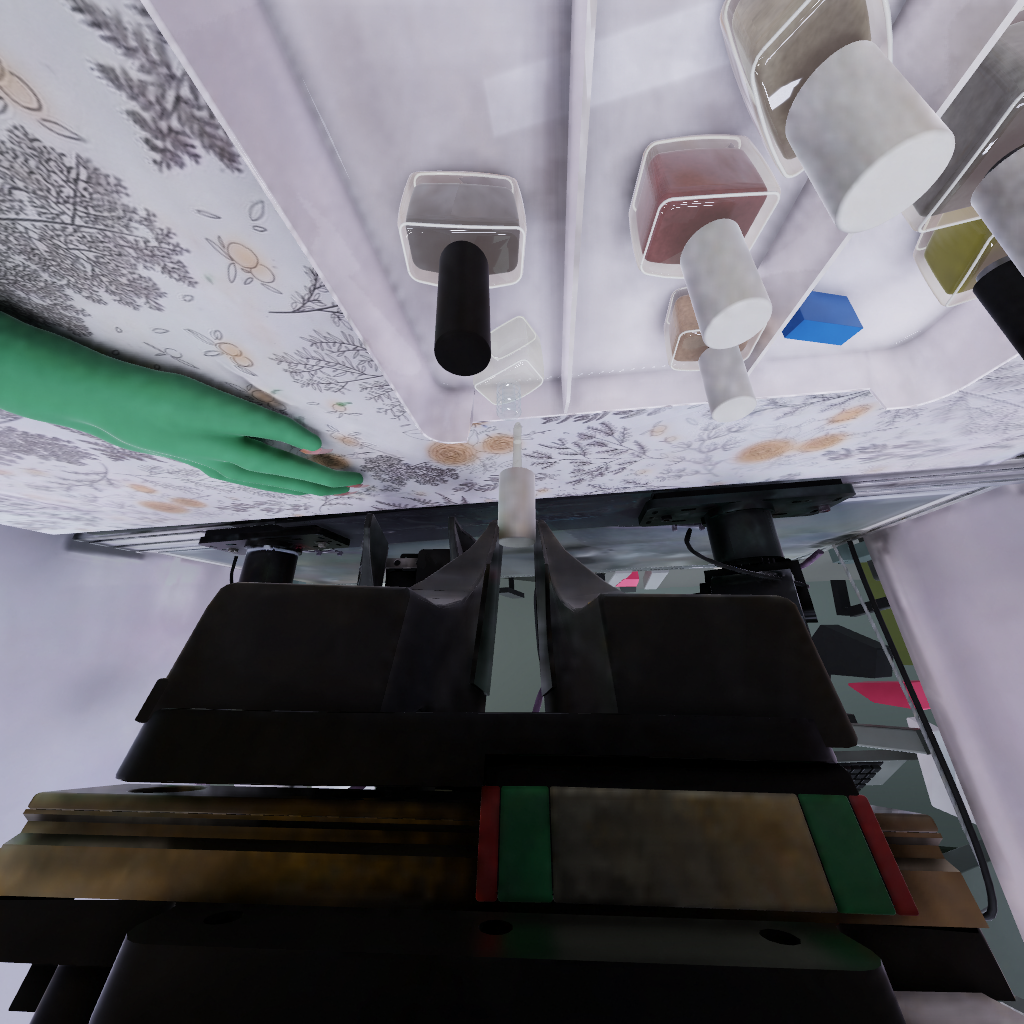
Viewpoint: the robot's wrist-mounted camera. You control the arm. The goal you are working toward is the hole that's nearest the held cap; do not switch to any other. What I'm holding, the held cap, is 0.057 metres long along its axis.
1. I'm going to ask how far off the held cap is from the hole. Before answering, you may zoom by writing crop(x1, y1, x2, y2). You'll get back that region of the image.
crop(480, 390, 580, 490)
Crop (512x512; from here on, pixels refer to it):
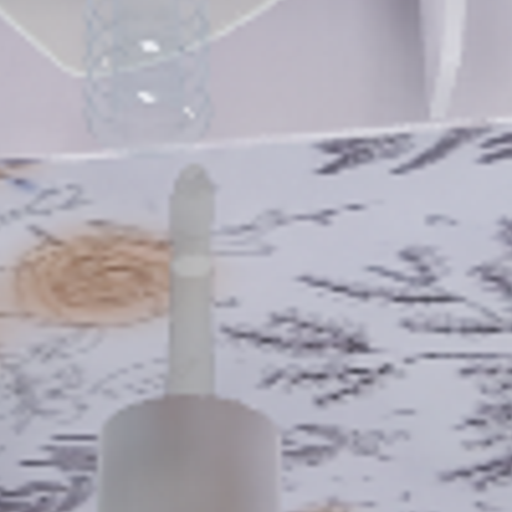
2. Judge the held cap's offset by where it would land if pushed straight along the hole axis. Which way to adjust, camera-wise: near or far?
Near.
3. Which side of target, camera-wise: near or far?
Far.
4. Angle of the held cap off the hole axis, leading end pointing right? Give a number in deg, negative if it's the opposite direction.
2
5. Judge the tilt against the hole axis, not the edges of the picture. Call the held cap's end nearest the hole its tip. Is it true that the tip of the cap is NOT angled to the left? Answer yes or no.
yes
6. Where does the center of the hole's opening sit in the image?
(148, 124)
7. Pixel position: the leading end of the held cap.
(192, 170)
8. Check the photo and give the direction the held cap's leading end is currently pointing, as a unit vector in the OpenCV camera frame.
[0.01, -0.93, 0.36]
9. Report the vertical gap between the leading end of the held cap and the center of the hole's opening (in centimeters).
0.3
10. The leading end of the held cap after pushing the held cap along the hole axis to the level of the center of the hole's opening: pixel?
(191, 144)
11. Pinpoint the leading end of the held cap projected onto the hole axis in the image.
(148, 150)
